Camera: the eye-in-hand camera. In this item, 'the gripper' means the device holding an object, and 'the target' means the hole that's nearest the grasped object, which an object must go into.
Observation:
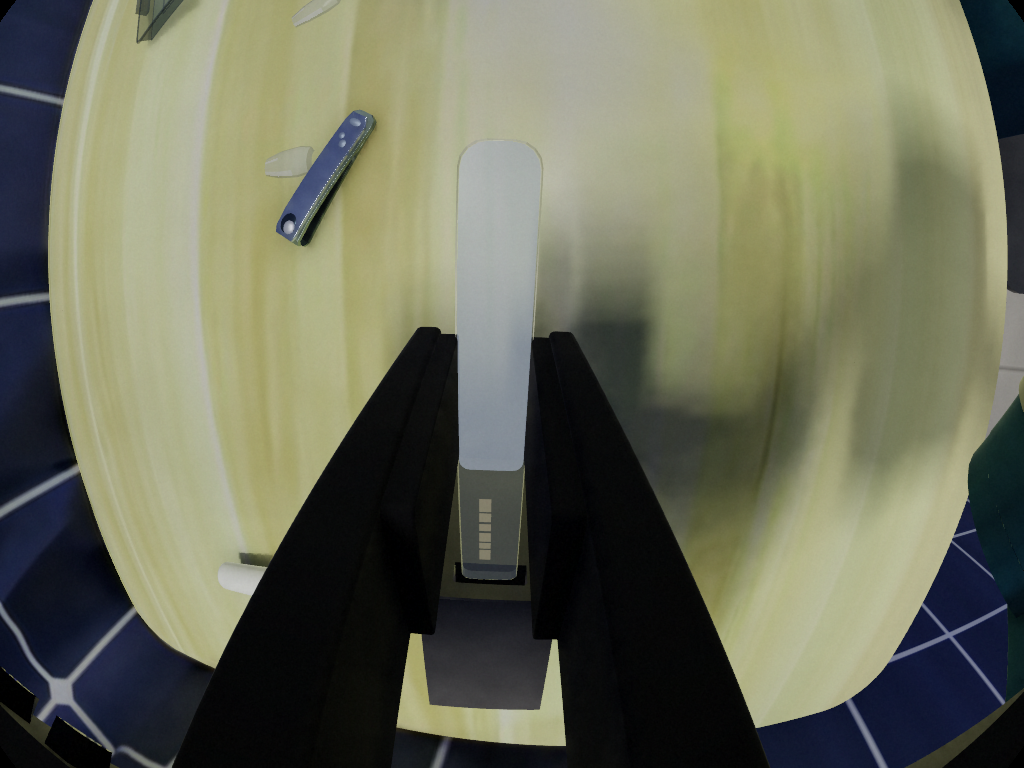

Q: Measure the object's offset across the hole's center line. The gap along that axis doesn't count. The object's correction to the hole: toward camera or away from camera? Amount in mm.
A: Away from camera, 1.6 mm.
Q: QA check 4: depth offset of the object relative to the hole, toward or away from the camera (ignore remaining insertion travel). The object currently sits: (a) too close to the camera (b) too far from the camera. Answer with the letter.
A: a
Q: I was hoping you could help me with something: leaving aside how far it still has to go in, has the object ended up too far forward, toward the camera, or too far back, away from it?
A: forward
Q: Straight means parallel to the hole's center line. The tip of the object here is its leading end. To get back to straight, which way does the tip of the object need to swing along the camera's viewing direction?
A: Toward the camera
